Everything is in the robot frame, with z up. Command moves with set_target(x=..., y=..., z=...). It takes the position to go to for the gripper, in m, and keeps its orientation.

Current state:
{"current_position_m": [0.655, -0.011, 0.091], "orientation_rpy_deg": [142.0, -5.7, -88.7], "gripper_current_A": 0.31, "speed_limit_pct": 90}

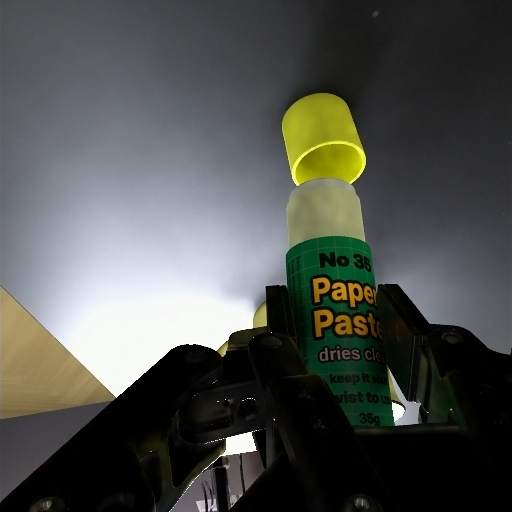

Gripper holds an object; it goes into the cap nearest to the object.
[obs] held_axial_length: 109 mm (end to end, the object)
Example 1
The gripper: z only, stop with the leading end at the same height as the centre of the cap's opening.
set_target(x=0.655, y=-0.011, z=0.072)
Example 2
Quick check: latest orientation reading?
[142.0, -5.7, -88.7]
